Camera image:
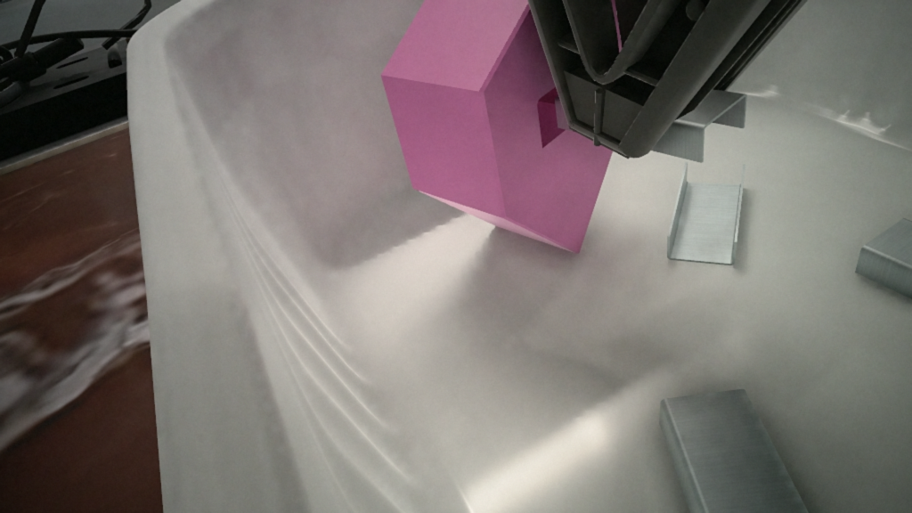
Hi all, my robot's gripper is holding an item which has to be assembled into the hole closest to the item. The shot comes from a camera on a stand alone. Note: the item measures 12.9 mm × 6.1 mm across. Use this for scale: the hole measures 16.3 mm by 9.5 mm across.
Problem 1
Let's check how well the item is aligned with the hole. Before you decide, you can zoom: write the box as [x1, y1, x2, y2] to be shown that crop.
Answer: [520, 0, 850, 330]
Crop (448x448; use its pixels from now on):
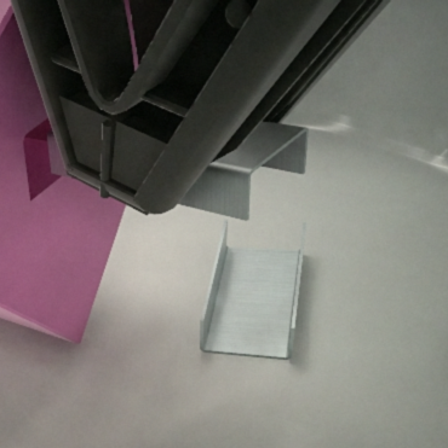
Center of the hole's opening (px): (61, 143)
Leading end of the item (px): (79, 133)
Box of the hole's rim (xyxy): [22, 86, 95, 201]
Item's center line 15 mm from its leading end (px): (173, 151)
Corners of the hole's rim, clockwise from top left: (22, 136), (91, 86), (95, 149), (30, 201)
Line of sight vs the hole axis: 58°
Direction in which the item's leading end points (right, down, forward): [-0.66, -0.33, 0.68]
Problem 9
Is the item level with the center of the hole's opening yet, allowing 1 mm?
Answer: Yes
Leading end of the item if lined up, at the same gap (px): (67, 144)
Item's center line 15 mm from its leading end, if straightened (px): (179, 149)
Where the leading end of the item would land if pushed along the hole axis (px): (73, 132)
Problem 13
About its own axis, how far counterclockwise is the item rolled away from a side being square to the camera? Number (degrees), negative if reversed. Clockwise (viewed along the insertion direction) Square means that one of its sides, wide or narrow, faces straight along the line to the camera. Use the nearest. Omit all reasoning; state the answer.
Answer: +30
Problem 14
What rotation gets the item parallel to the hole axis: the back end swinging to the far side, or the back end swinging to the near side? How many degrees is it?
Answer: 5° to the far side
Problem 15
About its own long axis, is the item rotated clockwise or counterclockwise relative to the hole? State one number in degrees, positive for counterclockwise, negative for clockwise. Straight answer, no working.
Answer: -1
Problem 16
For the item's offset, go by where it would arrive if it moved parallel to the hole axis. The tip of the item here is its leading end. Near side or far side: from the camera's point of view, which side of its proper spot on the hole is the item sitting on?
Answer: Far side
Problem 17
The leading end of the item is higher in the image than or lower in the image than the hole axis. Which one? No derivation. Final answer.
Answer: Higher
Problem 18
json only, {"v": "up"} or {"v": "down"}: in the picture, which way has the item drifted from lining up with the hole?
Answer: {"v": "up"}
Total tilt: 6°
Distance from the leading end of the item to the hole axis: 3 mm
